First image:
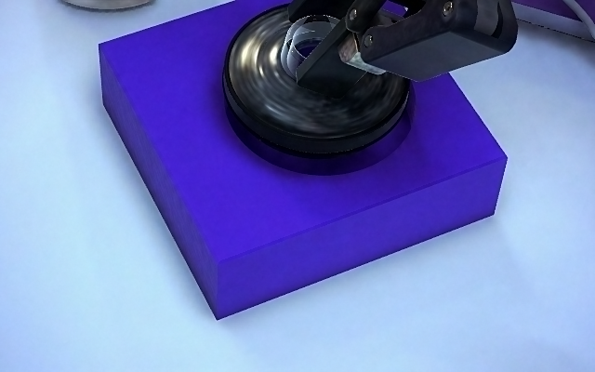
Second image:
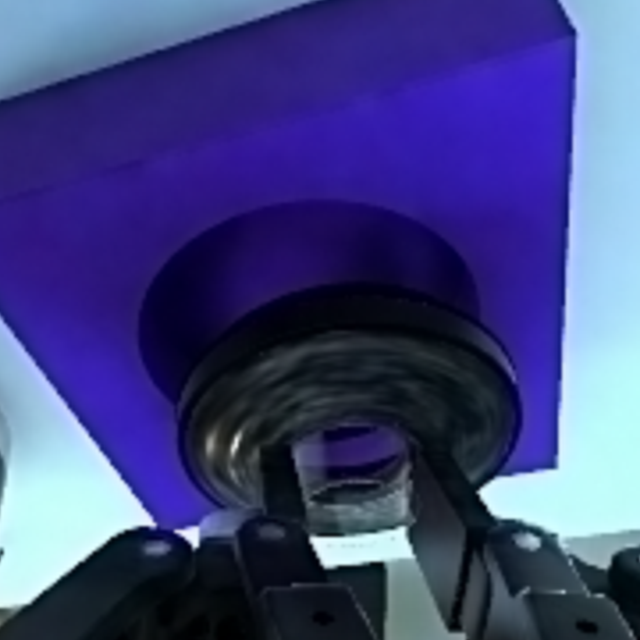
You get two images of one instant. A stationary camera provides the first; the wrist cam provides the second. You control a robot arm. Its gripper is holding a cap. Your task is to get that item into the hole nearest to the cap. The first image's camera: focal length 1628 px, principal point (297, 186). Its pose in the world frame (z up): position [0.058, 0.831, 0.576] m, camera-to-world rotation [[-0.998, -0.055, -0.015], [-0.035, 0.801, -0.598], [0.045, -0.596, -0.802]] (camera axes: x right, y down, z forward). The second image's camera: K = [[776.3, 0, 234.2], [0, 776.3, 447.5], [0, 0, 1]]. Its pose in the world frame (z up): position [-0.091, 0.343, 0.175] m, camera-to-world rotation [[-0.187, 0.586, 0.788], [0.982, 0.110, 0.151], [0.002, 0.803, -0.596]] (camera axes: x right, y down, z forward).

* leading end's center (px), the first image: (314, 93)
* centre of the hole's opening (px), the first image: (320, 98)
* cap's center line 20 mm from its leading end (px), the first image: (318, 61)
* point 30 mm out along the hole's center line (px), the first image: (324, 52)
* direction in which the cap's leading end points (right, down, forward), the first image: [-0.07, 0.60, 0.80]
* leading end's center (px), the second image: (340, 396)
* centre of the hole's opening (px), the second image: (306, 343)
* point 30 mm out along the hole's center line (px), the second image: (314, 442)
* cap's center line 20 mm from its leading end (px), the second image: (348, 464)
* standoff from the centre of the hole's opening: 13.2 mm
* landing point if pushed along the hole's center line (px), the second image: (336, 355)
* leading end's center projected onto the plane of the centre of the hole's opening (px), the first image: (313, 113)
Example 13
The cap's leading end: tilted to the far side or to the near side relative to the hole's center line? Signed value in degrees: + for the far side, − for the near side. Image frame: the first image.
0
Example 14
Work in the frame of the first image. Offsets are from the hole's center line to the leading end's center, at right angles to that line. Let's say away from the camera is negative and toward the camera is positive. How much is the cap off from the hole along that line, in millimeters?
+8.4 mm
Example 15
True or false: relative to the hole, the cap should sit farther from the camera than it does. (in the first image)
True
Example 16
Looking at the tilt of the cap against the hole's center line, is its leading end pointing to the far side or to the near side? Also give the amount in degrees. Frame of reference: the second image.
far side, 1°
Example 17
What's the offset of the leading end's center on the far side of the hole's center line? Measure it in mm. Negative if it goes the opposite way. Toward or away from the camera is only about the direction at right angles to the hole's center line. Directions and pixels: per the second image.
5.5
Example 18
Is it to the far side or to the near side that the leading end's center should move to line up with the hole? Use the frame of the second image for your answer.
near side
